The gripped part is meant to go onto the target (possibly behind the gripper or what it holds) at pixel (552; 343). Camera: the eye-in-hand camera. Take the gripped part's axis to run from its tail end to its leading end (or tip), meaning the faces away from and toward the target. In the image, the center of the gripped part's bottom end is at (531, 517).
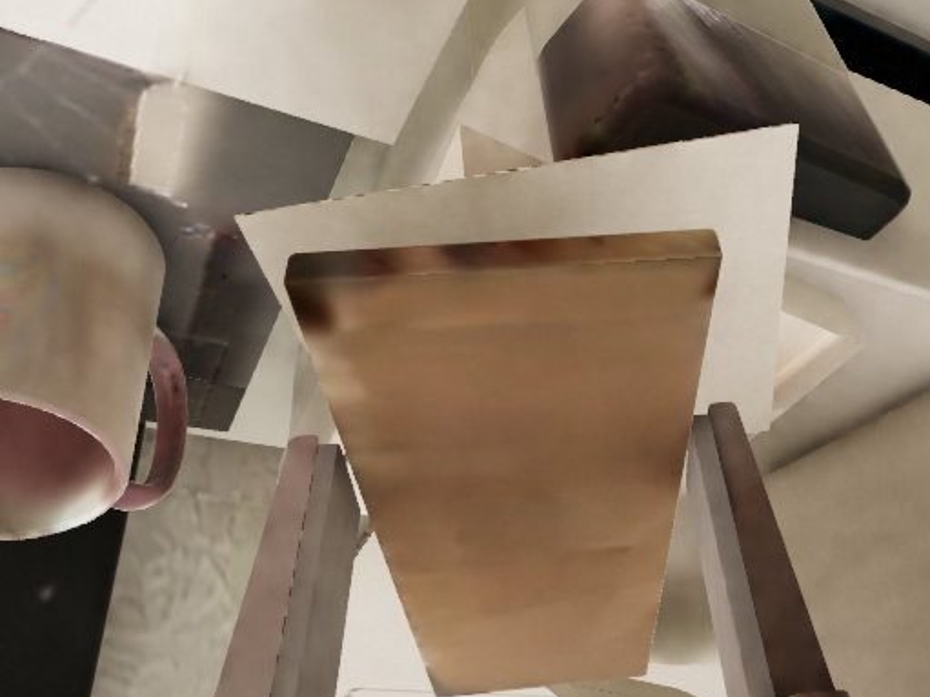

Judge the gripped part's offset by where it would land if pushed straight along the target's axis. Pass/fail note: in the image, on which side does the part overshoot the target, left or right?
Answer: Left
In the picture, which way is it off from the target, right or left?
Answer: left
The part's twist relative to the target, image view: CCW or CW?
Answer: CW
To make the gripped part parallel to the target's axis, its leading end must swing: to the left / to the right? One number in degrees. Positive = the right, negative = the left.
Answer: -3
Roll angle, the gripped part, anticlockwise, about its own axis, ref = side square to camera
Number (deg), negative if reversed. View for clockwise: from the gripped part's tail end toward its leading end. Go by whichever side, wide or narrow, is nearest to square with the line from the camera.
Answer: 2
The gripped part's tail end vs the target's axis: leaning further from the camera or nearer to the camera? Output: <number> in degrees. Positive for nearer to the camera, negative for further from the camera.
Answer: 1
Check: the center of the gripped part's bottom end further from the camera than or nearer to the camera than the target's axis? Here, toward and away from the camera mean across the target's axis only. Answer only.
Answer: nearer
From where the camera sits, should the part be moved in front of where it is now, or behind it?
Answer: behind
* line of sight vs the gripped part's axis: 61°
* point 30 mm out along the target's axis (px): (570, 464)
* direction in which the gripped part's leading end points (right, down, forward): [-0.07, -0.73, 0.68]
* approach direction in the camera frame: [-0.13, -0.74, 0.66]
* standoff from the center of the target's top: 42.9 mm
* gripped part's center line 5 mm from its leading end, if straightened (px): (534, 542)
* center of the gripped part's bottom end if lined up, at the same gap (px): (578, 525)
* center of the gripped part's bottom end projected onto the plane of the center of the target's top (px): (511, 332)
